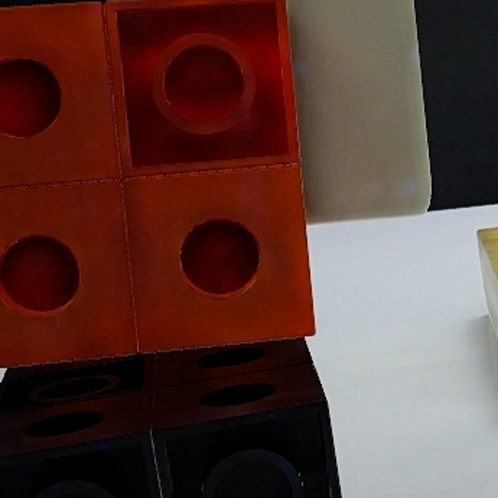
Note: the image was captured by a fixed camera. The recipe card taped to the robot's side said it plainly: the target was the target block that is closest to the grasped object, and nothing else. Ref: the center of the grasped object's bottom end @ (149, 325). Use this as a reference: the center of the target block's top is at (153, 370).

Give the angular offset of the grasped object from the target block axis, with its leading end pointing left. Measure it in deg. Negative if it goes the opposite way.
4
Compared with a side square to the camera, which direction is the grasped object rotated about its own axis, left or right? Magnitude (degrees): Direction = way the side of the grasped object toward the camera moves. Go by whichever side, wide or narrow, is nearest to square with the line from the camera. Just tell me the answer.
left, 3 deg
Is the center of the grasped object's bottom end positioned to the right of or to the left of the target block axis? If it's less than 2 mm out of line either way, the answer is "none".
none
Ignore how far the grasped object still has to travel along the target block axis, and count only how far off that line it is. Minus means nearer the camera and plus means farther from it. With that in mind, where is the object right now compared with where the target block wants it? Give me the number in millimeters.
+3 mm
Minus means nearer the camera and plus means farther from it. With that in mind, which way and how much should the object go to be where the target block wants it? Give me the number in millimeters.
-3 mm
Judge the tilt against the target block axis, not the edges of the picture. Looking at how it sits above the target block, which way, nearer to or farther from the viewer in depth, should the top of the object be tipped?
Toward the viewer
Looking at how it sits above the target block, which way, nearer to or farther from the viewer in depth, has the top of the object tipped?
Away from the viewer
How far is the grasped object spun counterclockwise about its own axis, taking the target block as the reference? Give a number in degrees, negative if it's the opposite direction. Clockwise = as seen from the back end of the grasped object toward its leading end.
-1
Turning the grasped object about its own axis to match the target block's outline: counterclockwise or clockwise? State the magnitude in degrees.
counterclockwise, 1 deg
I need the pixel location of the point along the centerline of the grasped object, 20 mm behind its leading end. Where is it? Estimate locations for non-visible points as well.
(133, 166)
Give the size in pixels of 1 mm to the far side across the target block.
1.8
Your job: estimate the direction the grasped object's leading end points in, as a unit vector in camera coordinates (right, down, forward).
[0.08, 0.99, 0.08]
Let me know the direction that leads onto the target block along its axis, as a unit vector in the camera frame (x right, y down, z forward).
[0.12, 0.98, 0.19]
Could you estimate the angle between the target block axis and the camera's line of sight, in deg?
77 deg
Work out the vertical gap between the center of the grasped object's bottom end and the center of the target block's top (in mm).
5 mm
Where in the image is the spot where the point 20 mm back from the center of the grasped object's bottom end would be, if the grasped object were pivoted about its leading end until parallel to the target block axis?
(123, 168)
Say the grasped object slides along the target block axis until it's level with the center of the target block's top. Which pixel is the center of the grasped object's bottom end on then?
(156, 364)
